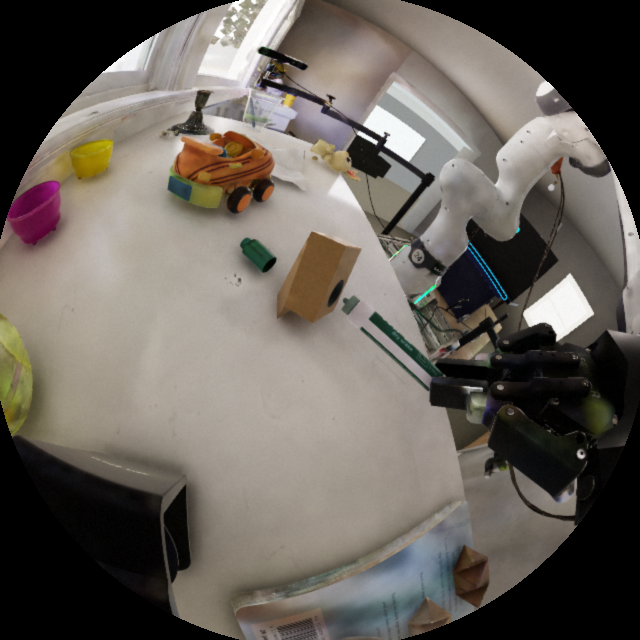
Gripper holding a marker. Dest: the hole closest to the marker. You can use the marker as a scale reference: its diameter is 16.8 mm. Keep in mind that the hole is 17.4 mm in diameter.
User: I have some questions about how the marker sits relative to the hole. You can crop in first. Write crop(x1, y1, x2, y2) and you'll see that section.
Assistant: crop(310, 240, 430, 360)
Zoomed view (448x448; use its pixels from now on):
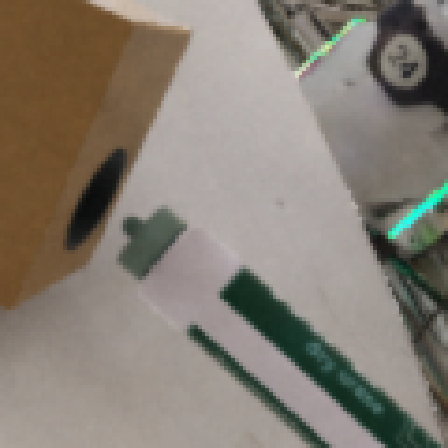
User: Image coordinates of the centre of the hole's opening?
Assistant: (96, 200)
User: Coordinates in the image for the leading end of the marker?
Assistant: (124, 219)
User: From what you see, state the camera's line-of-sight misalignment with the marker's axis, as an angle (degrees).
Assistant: 81.9
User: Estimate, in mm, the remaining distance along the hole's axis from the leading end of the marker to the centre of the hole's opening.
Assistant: 4.7 mm
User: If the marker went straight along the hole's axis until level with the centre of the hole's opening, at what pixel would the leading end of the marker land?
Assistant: (101, 207)
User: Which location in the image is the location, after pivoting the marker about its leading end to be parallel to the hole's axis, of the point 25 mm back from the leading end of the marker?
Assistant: (247, 288)
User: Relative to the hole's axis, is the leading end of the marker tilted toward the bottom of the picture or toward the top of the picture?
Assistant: Up
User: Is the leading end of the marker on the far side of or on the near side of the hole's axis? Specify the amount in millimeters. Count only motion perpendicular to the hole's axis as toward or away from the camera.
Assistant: Hard to tell from this view: probably between 1.0 mm to the near side and 10.0 mm to the far side. I'd look again from closer, or from another side.
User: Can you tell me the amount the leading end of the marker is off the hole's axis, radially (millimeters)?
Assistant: 5.6
